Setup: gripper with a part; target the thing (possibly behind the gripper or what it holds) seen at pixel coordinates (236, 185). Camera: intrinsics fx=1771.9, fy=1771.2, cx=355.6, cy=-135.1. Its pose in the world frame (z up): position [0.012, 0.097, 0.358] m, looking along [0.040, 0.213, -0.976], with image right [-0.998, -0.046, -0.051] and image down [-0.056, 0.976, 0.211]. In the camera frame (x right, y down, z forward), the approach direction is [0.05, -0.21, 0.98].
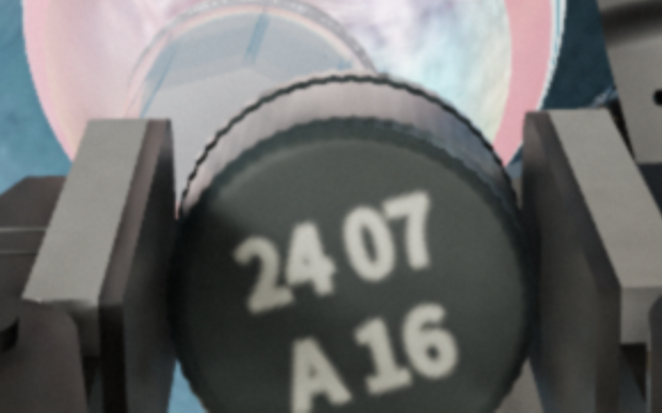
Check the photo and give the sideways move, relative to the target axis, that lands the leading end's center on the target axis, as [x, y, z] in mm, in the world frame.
[10.8, -2.4, 0.0]
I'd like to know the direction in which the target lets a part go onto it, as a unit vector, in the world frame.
[0.00, 0.00, -1.00]
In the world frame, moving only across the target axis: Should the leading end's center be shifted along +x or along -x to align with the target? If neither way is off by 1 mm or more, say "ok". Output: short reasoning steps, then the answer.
Move right ≈ -11.0 mm, along [-0.99, 0.16, 0.00]
Move farther from the camera ≈ -0.7 mm, along [0.16, 0.99, 0.00]
x: -11.0 × -0.99 + -0.7 × 0.16 = 10.8 mm
=> +x
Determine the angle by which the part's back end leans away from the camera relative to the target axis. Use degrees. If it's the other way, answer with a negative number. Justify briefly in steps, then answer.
Leading end at [348, 237]
10 mm back along its center line: [350, 272]
If it were straight, that would be at [342, 286]
The difference has a component of 15.6 px closer to the camera
At about 10.94 px/mm, that's 15.6 / 10.94 = 1.4 mm
Its back end leans asin(1.4 / 10) = 8° that way, so its leading end points farther from the camera
=> -8
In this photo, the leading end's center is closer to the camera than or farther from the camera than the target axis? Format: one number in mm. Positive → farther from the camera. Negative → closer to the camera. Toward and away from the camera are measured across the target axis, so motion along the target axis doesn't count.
0.7
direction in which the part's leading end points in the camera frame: [-0.02, -0.08, 1.00]
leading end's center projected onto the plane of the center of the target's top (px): [351, 217]
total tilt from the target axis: 9°
